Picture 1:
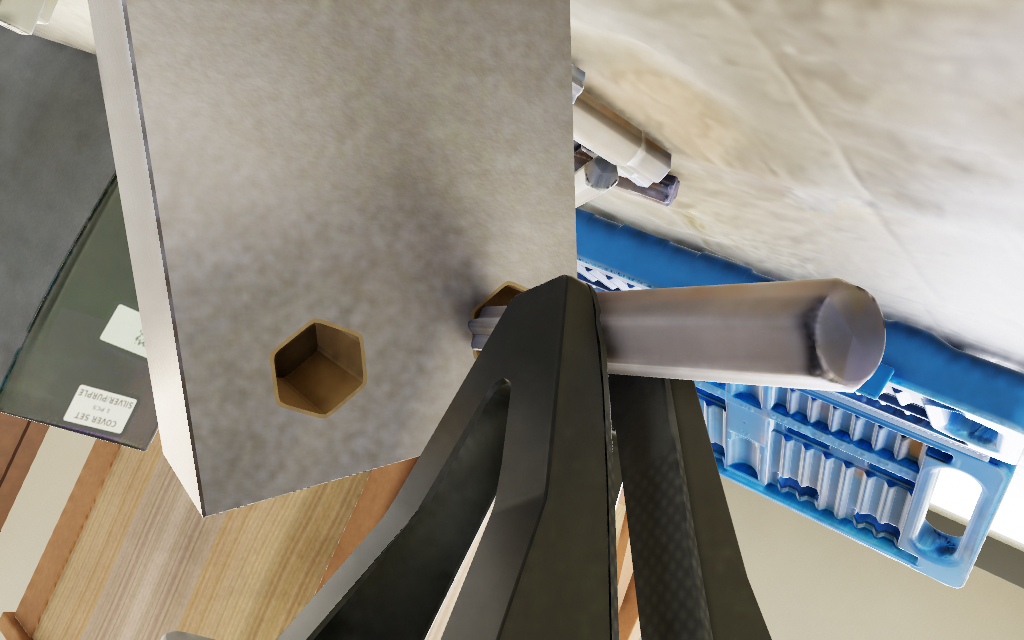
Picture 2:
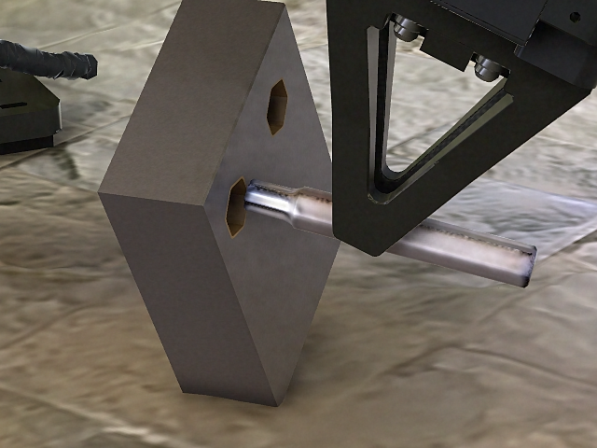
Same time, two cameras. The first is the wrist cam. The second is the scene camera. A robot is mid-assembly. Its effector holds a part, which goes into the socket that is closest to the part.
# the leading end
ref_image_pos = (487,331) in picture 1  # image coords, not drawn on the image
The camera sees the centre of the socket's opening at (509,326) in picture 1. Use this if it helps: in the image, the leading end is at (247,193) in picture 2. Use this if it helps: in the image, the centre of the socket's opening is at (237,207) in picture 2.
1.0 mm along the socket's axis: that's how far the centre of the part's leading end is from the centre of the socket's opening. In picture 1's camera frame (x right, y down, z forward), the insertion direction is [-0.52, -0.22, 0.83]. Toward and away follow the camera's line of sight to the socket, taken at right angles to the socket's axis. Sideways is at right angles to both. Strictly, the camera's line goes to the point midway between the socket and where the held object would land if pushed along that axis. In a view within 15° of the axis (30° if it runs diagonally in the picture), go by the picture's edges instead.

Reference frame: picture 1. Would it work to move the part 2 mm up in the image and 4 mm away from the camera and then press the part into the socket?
No. Swing the part's back end 11° down in the image and 8° away from the camera, pivoting on its leading end. Then make that move, and push it straight in.
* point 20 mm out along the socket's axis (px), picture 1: (579,357)
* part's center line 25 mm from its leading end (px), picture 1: (569,332)
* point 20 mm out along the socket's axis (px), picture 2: (311,217)
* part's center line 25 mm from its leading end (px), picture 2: (342,218)
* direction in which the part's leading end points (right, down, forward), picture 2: [-0.96, -0.25, 0.14]
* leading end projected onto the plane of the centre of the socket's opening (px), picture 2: (243,193)
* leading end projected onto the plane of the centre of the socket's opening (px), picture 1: (484,330)
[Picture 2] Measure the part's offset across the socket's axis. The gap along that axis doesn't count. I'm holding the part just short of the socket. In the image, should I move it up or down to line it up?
down
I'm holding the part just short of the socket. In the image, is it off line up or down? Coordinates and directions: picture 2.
up
